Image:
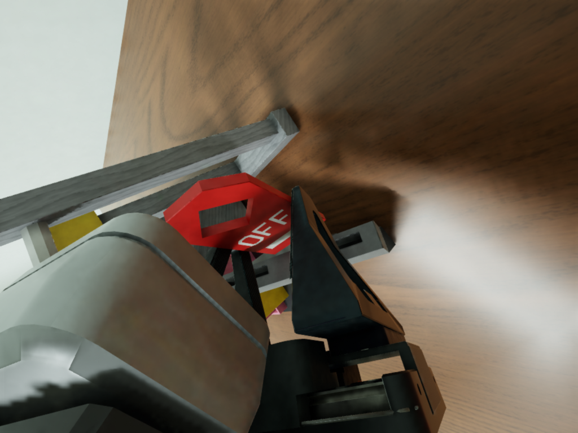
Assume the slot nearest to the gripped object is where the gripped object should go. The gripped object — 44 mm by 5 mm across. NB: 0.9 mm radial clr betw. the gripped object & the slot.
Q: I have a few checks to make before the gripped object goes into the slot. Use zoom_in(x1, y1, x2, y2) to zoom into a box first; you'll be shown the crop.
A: zoom_in(100, 0, 400, 300)
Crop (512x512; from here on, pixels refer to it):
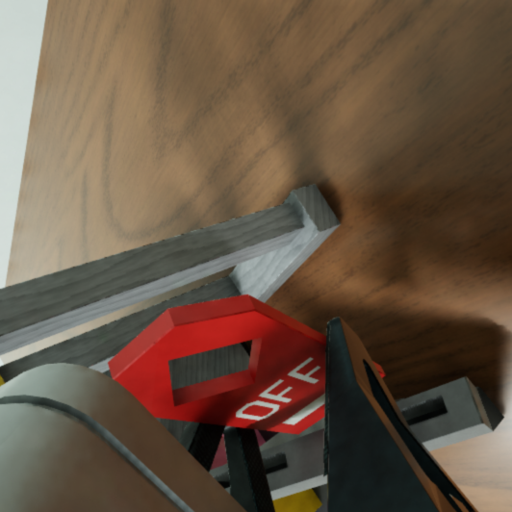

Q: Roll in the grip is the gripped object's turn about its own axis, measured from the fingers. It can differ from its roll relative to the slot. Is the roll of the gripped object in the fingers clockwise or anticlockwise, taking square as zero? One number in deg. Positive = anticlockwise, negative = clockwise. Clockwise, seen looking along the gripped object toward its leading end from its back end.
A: +11

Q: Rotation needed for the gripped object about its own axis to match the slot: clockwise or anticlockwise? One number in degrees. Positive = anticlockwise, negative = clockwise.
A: -13

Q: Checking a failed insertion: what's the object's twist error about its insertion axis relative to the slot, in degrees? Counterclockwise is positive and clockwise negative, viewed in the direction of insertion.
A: 13°

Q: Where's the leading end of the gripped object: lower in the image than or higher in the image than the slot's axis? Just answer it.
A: Higher

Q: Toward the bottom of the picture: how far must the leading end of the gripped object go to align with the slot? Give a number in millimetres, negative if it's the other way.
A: +1.4

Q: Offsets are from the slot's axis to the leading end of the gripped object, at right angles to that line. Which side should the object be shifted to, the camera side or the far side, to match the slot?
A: The camera side, 21.3 mm.

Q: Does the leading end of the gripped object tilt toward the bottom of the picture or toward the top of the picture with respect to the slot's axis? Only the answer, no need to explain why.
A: Up

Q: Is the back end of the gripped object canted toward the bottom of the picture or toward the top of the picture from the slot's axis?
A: Down

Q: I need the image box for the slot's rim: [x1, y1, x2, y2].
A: [331, 394, 447, 451]

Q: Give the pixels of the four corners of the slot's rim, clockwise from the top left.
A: (331, 434), (441, 394), (447, 412), (335, 451)

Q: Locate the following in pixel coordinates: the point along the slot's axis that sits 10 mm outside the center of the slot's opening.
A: (376, 420)

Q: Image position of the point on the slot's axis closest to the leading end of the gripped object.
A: (383, 423)

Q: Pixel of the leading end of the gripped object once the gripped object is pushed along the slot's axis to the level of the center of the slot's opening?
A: (340, 402)
